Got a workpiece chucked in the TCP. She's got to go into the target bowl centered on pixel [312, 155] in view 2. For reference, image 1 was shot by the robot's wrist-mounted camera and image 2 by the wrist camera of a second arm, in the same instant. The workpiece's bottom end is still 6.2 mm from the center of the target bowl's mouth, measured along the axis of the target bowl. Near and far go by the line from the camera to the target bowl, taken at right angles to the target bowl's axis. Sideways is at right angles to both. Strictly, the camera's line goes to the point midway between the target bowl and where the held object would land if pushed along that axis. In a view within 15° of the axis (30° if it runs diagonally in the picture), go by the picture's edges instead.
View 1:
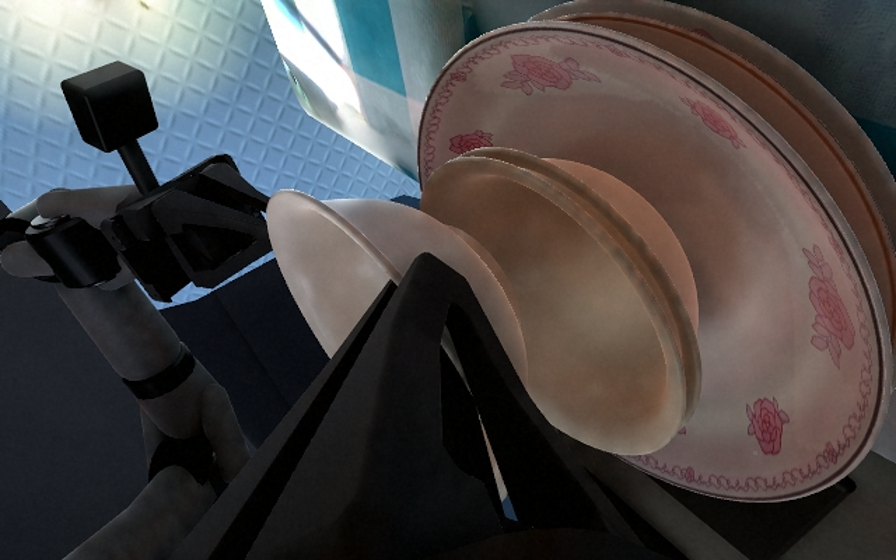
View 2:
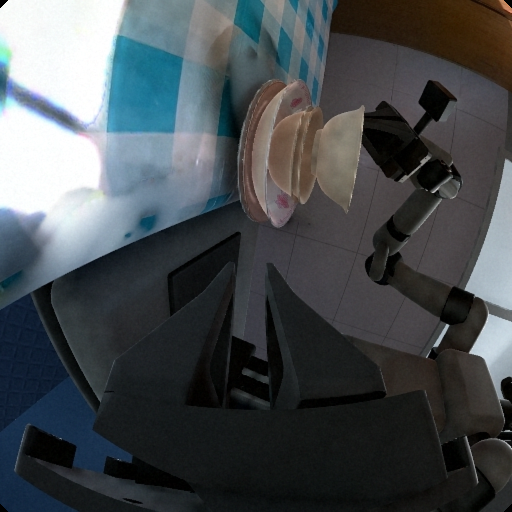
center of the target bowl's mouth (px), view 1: [526, 314]
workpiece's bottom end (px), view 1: [469, 284]
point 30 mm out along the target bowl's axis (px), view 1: [459, 366]
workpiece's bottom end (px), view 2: [315, 152]
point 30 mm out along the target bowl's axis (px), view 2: [338, 160]
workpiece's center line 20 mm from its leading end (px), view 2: [334, 155]
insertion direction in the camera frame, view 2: [-0.91, -0.28, 0.31]
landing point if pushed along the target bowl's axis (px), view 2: [309, 151]
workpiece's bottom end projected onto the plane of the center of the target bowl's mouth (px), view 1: [481, 275]
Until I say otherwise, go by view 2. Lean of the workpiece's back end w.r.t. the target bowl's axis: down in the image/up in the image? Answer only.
up
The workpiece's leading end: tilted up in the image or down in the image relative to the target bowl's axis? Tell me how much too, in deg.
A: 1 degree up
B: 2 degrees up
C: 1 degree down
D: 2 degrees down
D
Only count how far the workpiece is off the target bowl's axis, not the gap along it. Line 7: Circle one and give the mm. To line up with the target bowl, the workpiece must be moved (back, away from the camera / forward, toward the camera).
Back, away from the camera, 21 mm
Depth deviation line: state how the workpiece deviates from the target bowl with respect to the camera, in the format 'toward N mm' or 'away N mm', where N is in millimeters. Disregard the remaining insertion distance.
toward 21 mm
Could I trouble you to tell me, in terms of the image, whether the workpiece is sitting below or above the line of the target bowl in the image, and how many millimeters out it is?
Above, 4 mm
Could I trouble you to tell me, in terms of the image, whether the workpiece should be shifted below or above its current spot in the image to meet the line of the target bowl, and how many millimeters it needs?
Below, 4 mm
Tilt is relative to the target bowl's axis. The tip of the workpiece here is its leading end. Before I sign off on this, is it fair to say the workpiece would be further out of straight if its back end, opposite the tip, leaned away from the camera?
Yes
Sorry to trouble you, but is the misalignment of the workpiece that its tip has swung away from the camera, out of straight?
No
